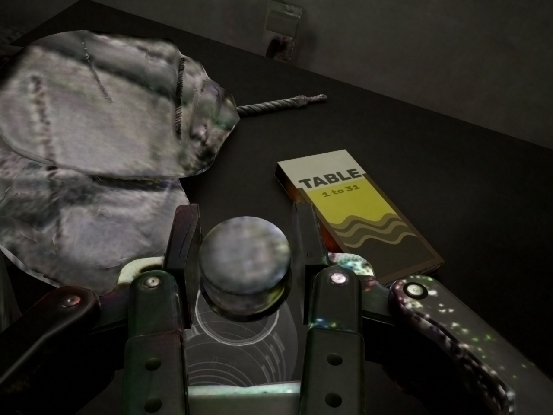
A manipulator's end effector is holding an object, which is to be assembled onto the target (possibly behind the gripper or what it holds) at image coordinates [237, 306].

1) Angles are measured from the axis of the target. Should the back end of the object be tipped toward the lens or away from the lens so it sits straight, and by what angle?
Away from the lens, 11°
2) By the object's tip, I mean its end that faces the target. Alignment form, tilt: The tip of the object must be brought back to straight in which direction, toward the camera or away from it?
The tip must be brought back 11° toward the camera.
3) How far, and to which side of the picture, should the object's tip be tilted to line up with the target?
8° to the left
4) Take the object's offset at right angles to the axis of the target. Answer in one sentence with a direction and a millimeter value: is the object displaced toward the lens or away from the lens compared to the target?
It is displaced 3.5 mm toward the lens.
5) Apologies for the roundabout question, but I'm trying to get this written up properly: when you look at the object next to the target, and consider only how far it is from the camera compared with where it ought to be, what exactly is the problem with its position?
It's too close to the camera
